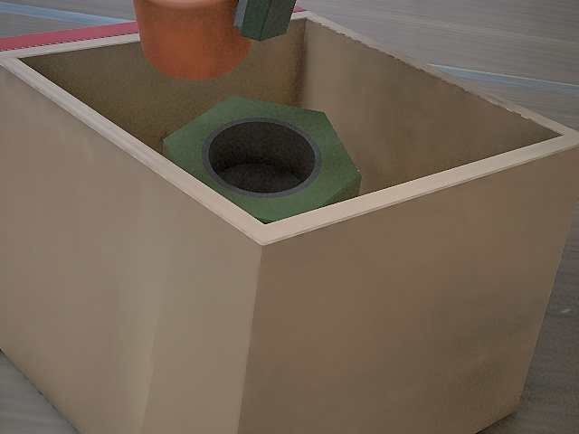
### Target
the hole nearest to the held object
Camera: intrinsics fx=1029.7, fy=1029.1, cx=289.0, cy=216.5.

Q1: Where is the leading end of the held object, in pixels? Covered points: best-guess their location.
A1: (197, 35)
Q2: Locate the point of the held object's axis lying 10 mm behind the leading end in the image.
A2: (193, 7)
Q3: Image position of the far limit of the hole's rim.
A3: (262, 121)
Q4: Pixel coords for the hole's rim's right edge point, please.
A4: (315, 159)
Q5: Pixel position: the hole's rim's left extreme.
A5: (208, 152)
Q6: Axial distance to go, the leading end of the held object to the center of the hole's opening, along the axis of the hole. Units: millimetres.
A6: 32.3 mm
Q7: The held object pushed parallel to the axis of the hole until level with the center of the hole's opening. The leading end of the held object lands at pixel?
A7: (194, 136)
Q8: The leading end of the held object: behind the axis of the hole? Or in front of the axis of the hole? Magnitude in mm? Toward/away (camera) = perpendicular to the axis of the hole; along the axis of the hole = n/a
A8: Behind, 6.0 mm
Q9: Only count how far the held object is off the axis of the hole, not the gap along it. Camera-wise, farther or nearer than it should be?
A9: Farther
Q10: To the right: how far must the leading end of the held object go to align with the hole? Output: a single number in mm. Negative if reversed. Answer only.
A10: 18.1
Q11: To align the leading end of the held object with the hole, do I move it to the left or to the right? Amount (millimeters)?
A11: Right, 18.1 mm
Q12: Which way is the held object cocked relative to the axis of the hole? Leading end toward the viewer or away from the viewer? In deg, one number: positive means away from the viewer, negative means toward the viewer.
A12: 15
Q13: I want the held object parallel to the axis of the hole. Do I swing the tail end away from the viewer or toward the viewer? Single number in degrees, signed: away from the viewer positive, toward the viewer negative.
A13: 15
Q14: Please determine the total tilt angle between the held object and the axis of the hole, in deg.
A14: 16°
